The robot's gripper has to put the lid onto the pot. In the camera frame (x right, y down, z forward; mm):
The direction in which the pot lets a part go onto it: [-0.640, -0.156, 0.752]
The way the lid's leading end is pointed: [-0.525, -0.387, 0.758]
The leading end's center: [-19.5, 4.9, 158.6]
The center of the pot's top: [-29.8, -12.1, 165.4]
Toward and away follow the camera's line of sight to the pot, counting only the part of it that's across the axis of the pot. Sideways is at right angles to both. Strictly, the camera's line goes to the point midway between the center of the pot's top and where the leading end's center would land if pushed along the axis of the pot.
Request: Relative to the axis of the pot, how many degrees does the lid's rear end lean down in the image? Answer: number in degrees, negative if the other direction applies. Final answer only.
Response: 15

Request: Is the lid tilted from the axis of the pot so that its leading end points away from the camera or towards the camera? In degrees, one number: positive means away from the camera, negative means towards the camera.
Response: 2

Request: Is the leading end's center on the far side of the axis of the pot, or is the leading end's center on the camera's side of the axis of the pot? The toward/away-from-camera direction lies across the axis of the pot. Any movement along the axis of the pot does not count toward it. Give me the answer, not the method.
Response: Far side

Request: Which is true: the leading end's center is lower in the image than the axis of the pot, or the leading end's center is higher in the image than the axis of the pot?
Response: Lower
